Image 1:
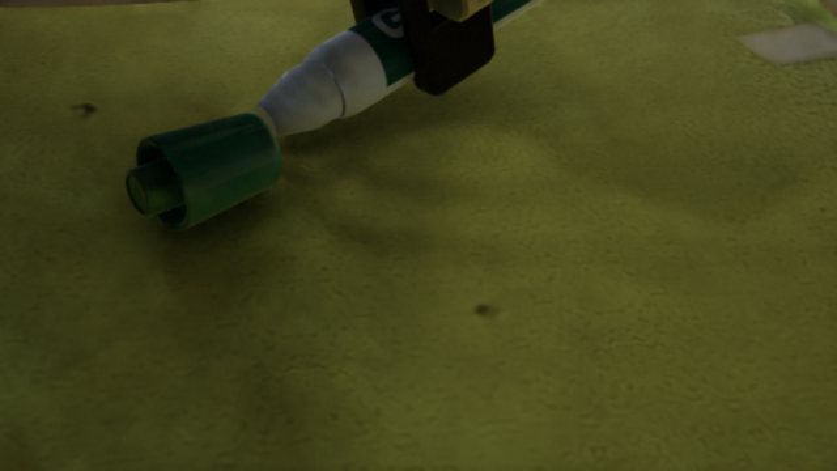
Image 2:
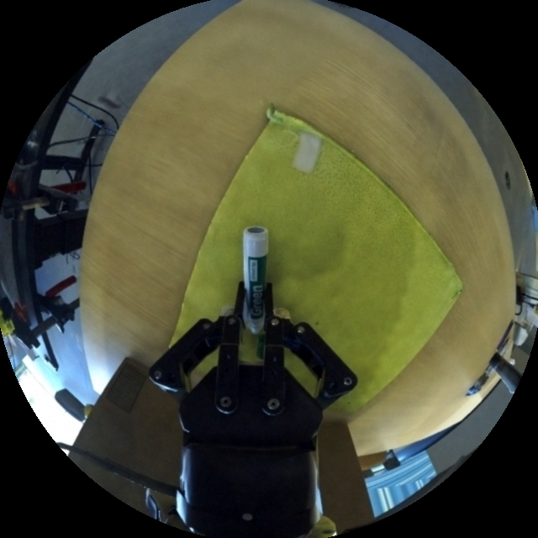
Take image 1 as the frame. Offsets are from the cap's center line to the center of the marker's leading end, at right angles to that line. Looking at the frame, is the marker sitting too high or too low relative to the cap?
Too high
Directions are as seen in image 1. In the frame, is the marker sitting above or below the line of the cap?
Above
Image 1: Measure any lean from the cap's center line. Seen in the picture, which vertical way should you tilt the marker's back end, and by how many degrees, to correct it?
Down, 10°
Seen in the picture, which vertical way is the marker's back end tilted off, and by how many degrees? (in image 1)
Up, 10°
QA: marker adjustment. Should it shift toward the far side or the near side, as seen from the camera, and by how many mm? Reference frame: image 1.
Near side, 9.0 mm
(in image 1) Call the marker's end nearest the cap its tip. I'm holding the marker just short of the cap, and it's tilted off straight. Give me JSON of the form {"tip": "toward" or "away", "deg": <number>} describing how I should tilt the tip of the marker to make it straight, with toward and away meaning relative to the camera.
{"tip": "toward", "deg": 8}
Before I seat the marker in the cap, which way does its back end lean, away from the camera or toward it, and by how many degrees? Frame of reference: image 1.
Toward the camera, by 8 degrees.
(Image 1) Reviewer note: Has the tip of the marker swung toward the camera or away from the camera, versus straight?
The tip has swung 8° away from the camera.
